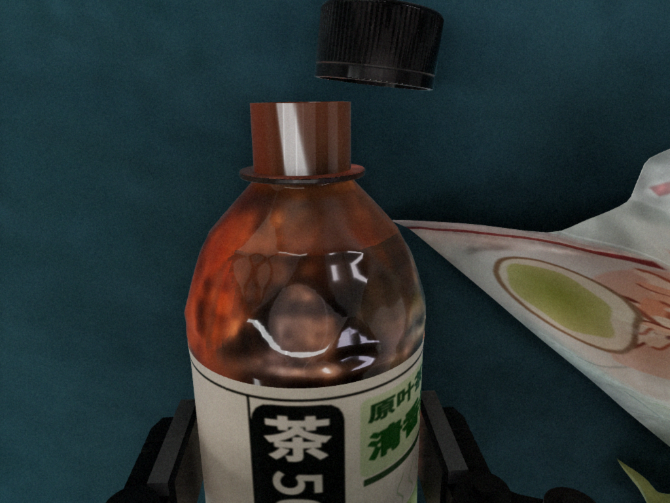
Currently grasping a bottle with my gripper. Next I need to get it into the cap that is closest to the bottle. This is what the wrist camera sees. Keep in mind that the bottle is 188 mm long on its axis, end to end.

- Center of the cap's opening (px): x=373, y=83
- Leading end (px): x=300, y=102
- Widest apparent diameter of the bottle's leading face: 101 px
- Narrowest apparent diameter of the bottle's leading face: 1 px
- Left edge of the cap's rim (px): x=319, y=77
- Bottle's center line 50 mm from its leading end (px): x=306, y=289
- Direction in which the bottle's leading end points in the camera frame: [-0.01, -0.95, -0.30]
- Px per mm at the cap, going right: 4.0
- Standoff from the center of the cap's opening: 6.4 mm
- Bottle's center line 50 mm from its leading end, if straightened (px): x=284, y=288
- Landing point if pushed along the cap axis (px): x=302, y=75
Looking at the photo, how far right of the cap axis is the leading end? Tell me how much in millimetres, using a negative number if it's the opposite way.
-17.6
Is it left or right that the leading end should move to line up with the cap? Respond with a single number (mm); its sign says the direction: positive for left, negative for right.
-17.6
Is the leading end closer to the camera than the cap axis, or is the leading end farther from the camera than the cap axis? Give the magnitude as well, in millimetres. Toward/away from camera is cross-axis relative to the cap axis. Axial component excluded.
Hard to tell from this view: somewhere between 12.0 mm closer and 3.0 mm farther. I'd look again from closer, or from another side.
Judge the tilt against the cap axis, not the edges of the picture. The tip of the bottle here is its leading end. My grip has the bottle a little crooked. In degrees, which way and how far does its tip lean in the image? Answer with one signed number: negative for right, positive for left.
7°
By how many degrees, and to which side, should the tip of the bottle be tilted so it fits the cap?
7° to the right
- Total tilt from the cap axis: 7°
